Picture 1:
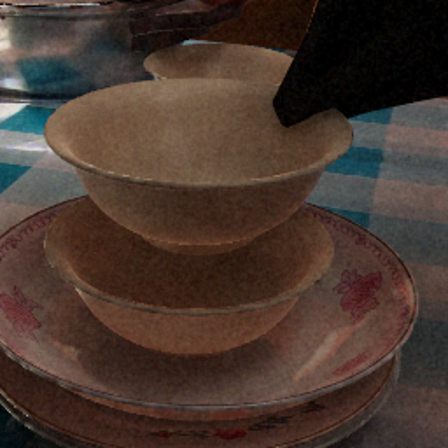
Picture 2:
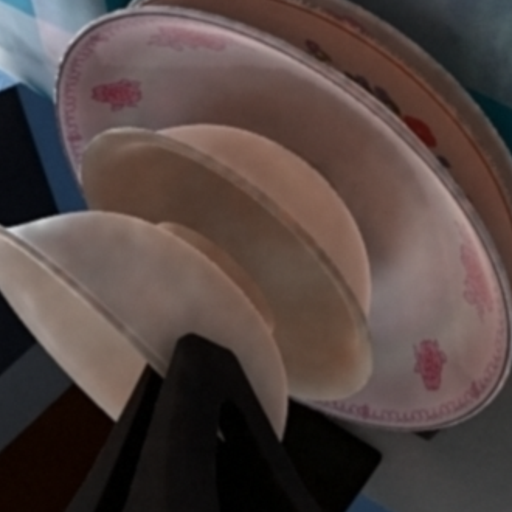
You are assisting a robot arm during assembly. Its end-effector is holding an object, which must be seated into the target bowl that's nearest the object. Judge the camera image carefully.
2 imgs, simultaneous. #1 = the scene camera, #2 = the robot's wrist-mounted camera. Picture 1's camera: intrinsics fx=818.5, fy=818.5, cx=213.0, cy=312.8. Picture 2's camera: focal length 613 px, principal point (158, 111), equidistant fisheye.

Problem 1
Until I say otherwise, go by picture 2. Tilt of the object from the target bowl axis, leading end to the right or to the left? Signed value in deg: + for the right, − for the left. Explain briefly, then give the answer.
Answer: Leading end at (210, 283)
30 mm back along its center line: (142, 352)
If it were straight, that would be at (143, 353)
The difference has a component of 2.1 px to the left
At about 3.48 px/mm, that's 2.1 / 3.48 = 0.6 mm
Its tail end leans asin(0.6 / 30) = 1° that way, so its leading end points to the right
Final answer: 1
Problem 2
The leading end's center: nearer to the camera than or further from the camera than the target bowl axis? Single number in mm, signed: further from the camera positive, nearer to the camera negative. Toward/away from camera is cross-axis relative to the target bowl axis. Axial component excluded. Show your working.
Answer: Picture 2: leading end at (210, 283), target bowl at (211, 280)
Picture 1: leading end at (198, 226), target bowl at (191, 236)
Let g be the gap along the axis, d the offset away from picture 2's camera, and s the offset to the right in picture 2
s ≈ 0.2 mm
In picture 2 it looks 0.9 mm out along the axis: 0.92 g + 0.39 d = 0.9
In picture 1 it looks 4.2 mm out along the axis: 0.89 g - 0.37 d - 0.27 s = 4.2
Solving: g = 2.9 mm, d = -4.5 mm
Final answer: -4.5
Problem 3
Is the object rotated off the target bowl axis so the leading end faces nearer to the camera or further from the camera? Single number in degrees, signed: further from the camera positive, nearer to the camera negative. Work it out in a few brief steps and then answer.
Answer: If it were straight, the object would be seen about 68° from end-on
It's seen about 68° from end-on
Its tail end leans 68 - 68 = 0°
Final answer: 0
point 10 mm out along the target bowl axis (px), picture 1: (192, 214)
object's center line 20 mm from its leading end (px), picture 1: (198, 180)
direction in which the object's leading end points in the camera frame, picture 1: [-0.01, 0.84, 0.54]
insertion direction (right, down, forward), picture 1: [-0.04, 0.84, 0.54]
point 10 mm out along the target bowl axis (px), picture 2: (191, 302)
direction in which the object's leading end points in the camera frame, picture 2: [0.68, -0.55, 0.49]
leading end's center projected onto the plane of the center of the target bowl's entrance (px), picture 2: (216, 276)
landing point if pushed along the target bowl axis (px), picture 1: (198, 233)
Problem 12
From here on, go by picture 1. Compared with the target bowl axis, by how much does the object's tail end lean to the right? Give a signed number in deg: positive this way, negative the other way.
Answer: -1
